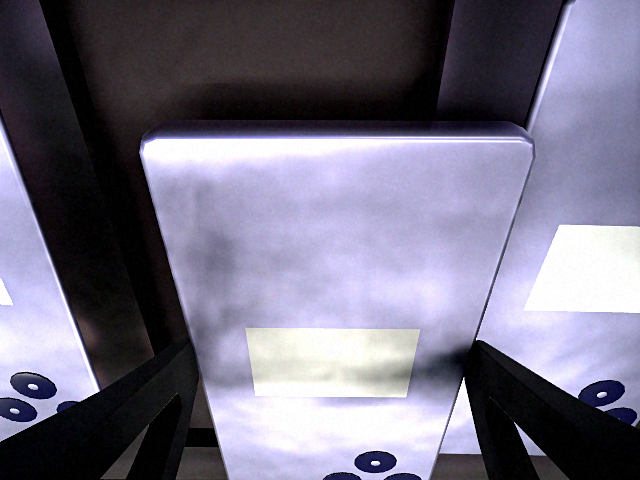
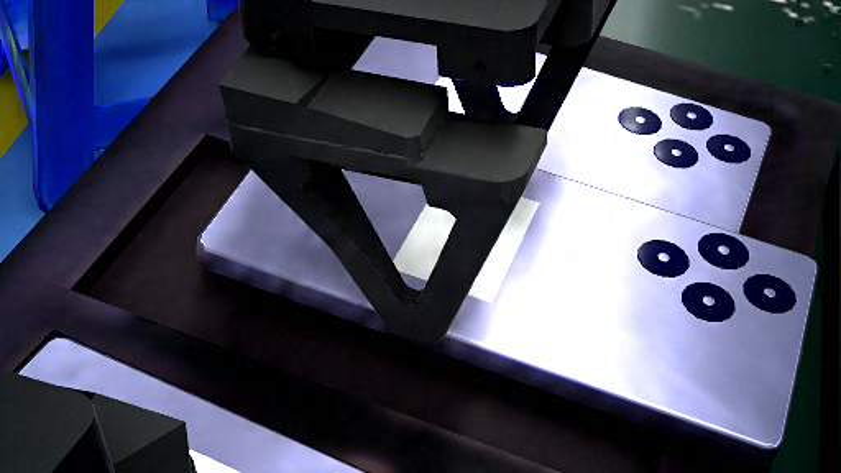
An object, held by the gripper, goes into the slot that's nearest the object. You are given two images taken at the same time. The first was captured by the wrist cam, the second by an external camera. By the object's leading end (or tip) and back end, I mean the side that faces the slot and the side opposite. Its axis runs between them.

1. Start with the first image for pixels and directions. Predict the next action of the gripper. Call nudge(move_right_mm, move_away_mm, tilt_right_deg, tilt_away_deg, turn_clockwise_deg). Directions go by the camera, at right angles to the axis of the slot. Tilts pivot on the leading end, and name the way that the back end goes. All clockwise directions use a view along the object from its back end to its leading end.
nudge(-19.3, -25.1, 0, -1, 1)
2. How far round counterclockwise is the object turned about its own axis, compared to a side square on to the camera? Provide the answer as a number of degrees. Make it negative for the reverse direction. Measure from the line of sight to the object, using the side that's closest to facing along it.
-1
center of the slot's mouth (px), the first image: (269, 297)
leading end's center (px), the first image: (330, 371)
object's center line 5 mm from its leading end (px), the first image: (330, 385)
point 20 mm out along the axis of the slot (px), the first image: (260, 353)
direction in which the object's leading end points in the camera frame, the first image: [0.01, -0.59, 0.81]
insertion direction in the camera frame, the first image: [0.01, -0.58, 0.82]
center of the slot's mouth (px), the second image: (399, 296)
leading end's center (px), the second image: (511, 272)
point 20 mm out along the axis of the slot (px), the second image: (406, 244)
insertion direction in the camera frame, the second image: [-0.10, 0.73, 0.68]
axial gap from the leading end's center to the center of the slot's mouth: 0.005 m
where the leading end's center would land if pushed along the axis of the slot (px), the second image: (509, 286)
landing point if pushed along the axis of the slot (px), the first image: (330, 358)
